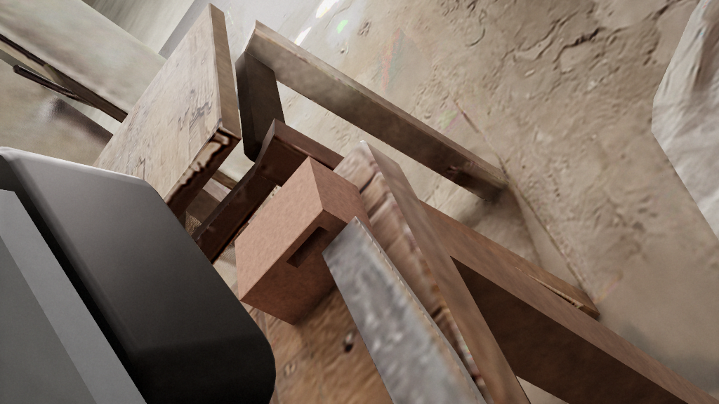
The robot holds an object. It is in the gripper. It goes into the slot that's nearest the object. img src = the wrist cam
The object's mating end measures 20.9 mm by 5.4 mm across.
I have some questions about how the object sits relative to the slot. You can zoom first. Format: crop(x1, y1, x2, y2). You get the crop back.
crop(250, 160, 480, 390)
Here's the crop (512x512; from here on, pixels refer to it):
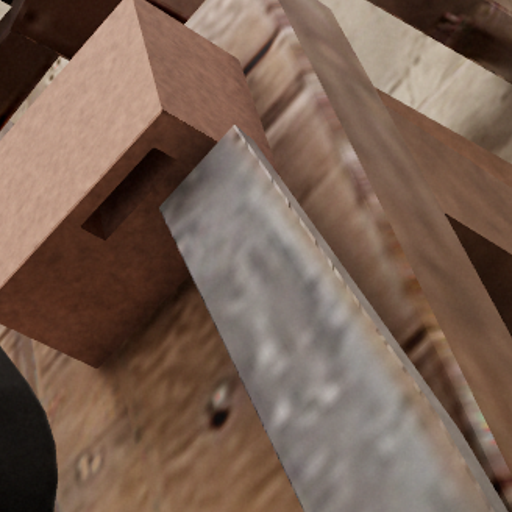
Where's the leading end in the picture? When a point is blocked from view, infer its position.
(206, 169)
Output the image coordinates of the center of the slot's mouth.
(129, 194)
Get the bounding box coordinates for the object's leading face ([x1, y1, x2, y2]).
[162, 124, 251, 213]
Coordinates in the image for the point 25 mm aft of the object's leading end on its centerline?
(247, 242)
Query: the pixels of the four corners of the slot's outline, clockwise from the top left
(153, 146), (179, 161), (105, 240), (79, 227)
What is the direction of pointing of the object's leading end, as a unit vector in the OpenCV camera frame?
[-0.29, -0.43, 0.85]
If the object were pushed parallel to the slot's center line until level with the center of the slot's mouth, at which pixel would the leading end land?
(203, 161)
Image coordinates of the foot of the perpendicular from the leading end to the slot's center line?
(131, 203)
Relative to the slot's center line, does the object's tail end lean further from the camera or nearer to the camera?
nearer
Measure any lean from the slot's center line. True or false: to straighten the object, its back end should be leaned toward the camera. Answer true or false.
false
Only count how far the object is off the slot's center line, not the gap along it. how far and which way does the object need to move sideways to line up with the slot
14 mm left
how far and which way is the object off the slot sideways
14 mm right
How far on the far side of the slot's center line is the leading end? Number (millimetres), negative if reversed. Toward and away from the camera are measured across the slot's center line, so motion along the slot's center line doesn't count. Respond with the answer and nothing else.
-3
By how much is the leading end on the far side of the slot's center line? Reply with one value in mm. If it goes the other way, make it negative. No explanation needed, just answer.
-3
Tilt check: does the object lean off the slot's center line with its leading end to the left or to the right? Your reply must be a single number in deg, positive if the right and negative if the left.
-7
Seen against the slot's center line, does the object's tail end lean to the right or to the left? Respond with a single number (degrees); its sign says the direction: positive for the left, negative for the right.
-7
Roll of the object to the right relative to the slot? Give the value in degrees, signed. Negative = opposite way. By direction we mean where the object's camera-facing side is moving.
+8
